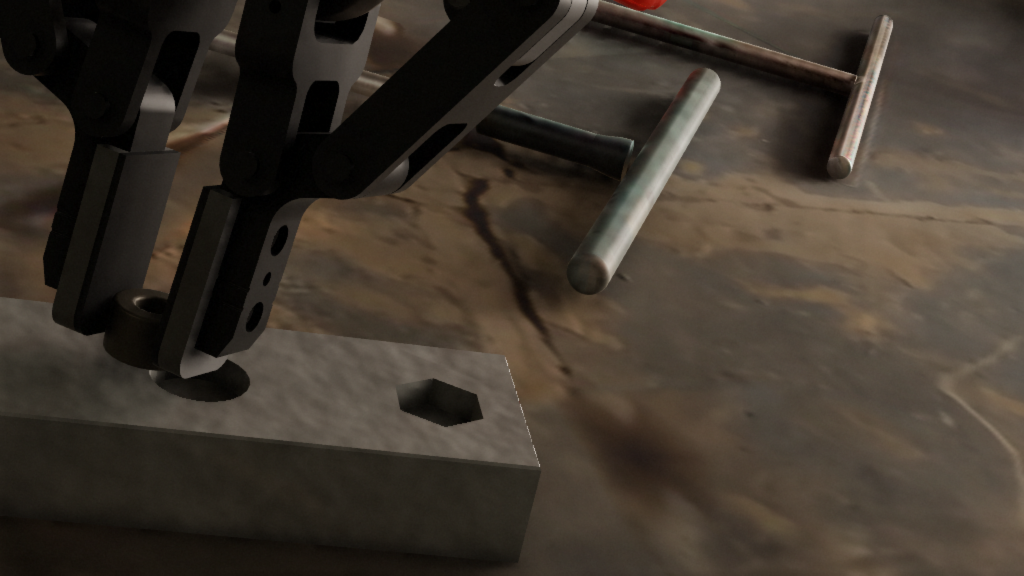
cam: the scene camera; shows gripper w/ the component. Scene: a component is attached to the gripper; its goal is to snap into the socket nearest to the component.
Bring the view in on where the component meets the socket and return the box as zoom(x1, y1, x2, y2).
zoom(0, 230, 320, 550)
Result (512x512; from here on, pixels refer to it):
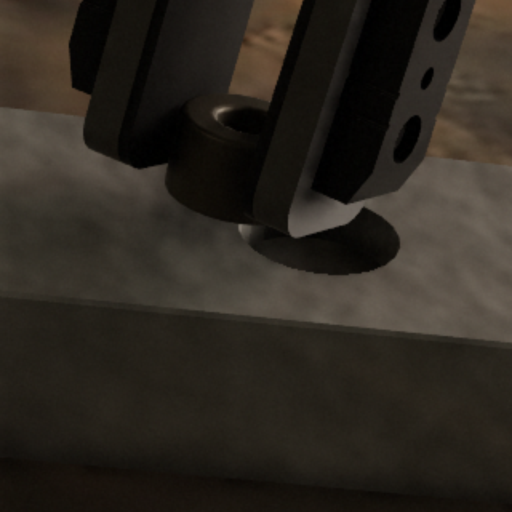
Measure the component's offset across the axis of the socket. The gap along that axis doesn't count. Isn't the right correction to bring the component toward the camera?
No
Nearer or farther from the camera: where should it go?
farther
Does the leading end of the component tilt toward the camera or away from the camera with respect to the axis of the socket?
Toward
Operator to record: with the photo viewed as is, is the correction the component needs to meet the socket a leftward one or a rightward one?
Rightward
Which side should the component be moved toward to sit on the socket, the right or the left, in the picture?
right
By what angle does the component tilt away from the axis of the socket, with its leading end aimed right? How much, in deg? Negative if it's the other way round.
-4
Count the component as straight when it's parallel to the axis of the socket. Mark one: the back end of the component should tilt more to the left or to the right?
left
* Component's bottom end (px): [230, 196]
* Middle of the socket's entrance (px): [319, 233]
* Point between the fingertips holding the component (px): [237, 128]
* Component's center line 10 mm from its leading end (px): [247, 124]
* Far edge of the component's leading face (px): [235, 171]
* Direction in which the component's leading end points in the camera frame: [-0.27, 0.91, 0.32]
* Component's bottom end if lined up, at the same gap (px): [324, 203]
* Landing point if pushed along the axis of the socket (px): [226, 227]
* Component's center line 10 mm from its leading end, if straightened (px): [241, 126]
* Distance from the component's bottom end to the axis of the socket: 11.8 mm
